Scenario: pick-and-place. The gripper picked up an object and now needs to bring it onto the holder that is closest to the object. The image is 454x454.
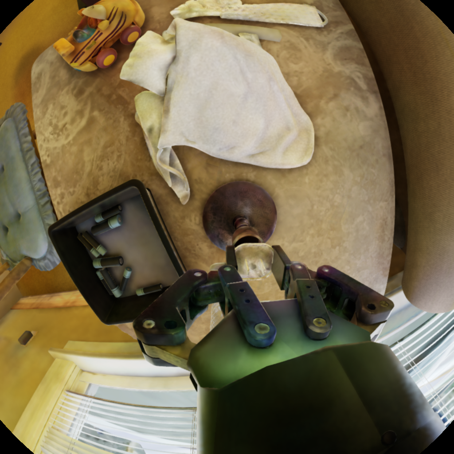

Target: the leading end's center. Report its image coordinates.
[252, 261]
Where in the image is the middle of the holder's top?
[248, 250]
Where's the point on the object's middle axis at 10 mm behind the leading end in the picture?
[254, 267]
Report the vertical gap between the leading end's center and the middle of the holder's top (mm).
3.7
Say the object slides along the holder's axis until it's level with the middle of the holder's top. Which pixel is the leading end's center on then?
[252, 259]
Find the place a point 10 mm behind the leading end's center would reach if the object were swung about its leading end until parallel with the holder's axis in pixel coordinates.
[254, 267]
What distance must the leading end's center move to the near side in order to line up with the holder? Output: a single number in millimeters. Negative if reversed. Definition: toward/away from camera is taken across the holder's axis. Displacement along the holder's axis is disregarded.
9.4
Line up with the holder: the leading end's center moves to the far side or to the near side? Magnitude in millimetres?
9.4 mm to the near side
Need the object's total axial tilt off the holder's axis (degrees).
1
